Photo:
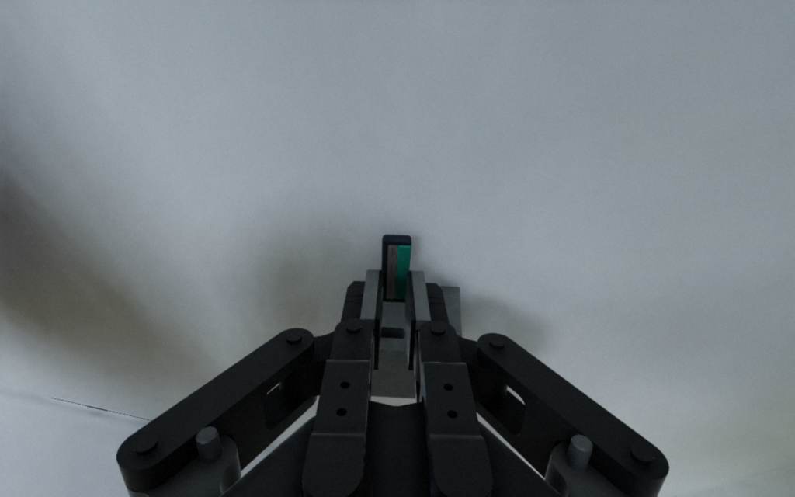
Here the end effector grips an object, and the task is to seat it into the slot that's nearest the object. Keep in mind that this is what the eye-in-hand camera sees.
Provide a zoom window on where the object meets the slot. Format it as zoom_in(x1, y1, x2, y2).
zoom_in(340, 210, 480, 350)
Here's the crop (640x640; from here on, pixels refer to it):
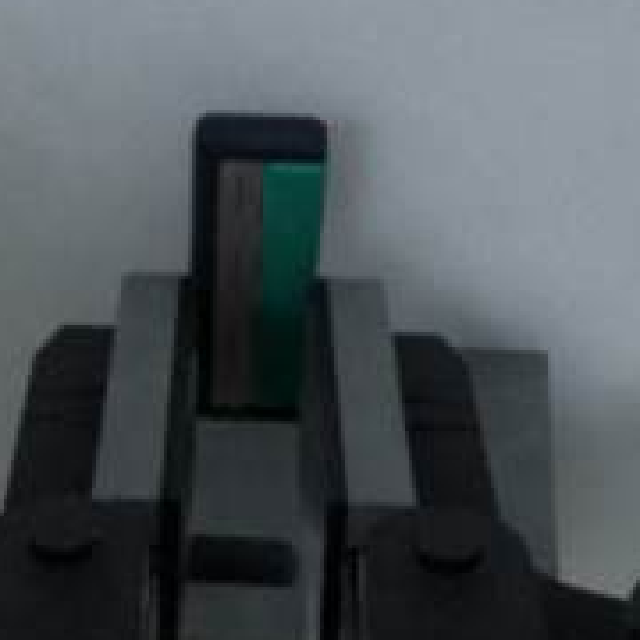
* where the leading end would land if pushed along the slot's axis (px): (242, 526)
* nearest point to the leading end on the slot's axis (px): (240, 437)
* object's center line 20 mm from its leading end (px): (253, 270)
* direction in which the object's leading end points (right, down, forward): [-0.04, 0.67, 0.74]
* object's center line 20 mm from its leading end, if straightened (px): (249, 267)
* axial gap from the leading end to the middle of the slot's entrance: 21.4 mm
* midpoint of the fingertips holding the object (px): (248, 405)
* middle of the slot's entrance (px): (238, 560)
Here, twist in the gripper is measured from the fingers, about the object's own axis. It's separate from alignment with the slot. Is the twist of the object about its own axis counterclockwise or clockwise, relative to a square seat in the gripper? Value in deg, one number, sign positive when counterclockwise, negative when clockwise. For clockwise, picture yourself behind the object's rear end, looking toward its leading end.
-1
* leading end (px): (245, 402)
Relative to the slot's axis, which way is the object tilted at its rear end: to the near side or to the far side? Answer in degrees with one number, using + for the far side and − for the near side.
-1
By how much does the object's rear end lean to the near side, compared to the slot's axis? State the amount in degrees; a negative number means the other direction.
1
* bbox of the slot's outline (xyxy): [177, 535, 297, 587]
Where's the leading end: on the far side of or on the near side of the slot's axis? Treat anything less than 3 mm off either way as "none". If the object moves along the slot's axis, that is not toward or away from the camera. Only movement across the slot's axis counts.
far side
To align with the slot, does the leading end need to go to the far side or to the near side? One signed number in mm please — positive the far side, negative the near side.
-4.1
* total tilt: 1°
